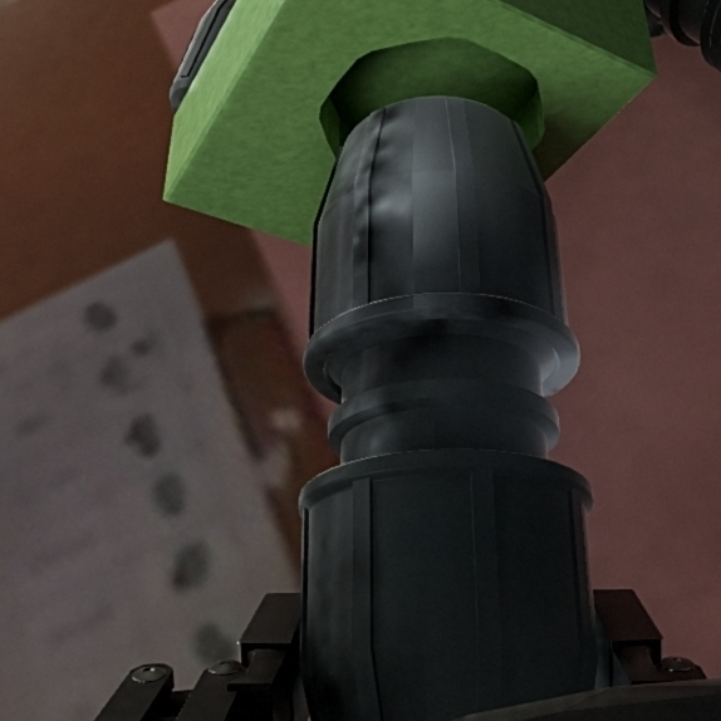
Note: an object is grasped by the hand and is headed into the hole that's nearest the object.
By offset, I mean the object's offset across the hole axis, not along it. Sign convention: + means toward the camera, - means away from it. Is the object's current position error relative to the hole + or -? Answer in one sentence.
The error is -.

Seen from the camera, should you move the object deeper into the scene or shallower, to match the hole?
Shallower

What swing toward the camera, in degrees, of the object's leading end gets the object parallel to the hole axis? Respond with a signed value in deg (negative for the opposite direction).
-5

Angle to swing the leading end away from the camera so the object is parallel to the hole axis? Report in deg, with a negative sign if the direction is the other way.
5

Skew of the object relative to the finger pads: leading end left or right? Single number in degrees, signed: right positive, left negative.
-1

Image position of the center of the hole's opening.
(432, 124)

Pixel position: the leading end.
(433, 150)

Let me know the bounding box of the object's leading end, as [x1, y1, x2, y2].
[342, 90, 525, 201]

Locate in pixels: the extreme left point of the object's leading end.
(343, 154)

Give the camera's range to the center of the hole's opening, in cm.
19.6 cm

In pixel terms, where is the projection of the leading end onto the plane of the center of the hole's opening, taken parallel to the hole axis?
(433, 140)

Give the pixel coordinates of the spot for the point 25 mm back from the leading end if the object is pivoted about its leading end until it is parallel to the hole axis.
(438, 257)

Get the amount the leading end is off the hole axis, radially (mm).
4.2

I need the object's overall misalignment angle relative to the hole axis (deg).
5
